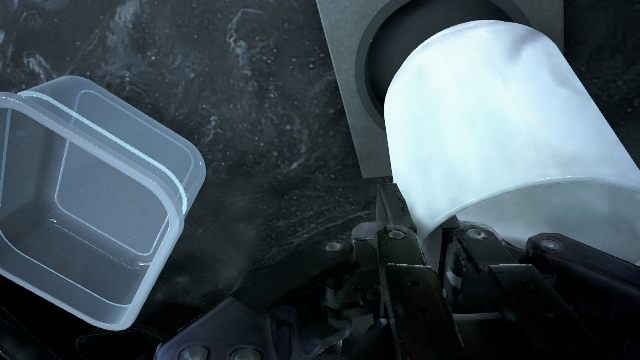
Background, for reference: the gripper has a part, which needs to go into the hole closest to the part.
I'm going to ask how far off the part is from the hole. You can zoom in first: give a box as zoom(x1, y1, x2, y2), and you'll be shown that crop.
zoom(280, 0, 640, 360)
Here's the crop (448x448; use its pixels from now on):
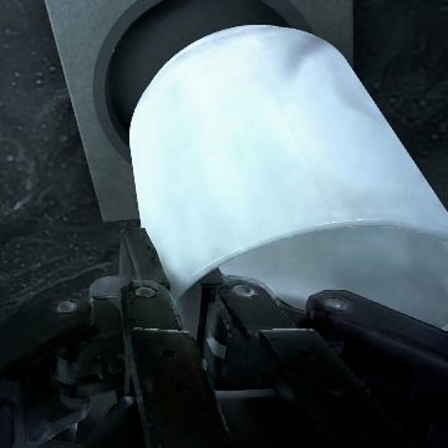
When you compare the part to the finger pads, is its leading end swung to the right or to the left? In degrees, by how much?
0°
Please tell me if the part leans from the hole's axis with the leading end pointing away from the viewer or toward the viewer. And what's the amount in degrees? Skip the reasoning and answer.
toward, 17°
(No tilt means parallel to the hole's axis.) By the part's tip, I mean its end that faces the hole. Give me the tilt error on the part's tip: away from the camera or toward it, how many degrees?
Toward the camera, 17°
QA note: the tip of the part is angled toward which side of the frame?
Left
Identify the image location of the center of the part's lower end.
x=231, y=106
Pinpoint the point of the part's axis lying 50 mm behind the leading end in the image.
x=267, y=207
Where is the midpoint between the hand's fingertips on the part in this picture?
x=155, y=258
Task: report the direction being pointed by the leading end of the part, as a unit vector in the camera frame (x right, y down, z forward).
[-0.01, -0.76, 0.66]
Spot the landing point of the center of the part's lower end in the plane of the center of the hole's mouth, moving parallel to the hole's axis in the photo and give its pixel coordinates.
x=230, y=91
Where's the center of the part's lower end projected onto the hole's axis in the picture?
x=200, y=108
